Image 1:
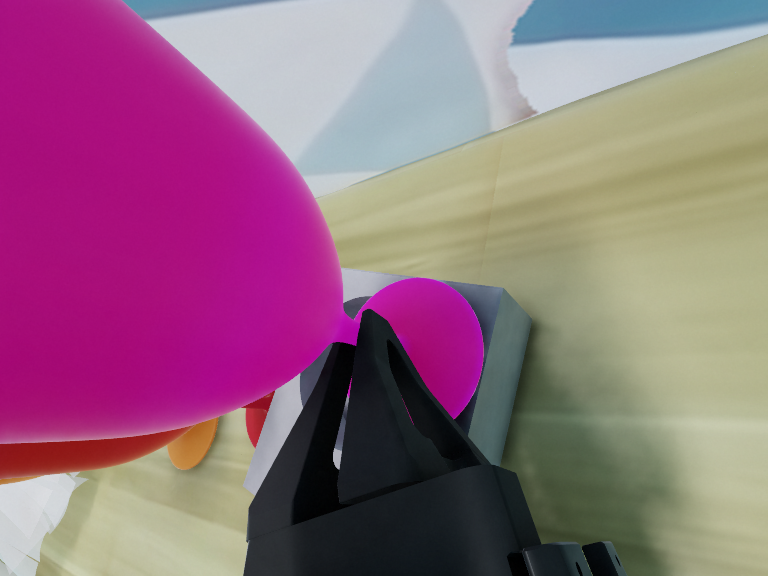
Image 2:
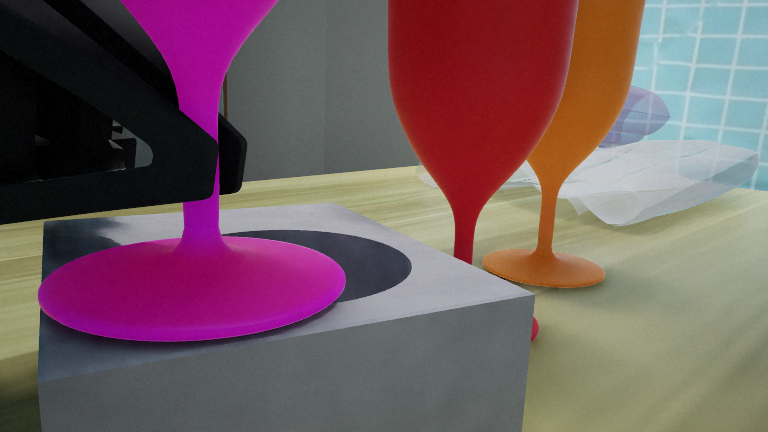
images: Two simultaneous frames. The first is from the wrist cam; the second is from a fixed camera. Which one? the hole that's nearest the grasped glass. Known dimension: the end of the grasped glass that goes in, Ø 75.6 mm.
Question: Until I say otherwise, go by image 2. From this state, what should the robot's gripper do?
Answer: Shift the grasped glass 22.7 mm right and 21.9 mm away from the camera. Then slide it straight in.
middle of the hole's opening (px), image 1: (355, 369)
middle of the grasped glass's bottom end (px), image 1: (406, 353)
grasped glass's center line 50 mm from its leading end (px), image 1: (340, 328)
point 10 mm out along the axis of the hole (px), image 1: (343, 366)
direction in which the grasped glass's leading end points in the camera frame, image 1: [0.54, 0.32, 0.78]
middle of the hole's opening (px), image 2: (284, 260)
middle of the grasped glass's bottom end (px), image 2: (202, 282)
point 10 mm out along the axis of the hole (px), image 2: (284, 229)
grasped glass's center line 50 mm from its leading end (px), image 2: (198, 89)
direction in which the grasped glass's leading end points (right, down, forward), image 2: [-0.04, 0.98, 0.22]
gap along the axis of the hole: 1.2 mm
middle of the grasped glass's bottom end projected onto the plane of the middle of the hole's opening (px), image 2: (202, 286)
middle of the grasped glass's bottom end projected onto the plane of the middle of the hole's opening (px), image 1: (408, 353)
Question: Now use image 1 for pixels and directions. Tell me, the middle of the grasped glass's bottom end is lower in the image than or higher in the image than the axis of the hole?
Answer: higher
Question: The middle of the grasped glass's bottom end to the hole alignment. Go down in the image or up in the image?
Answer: down
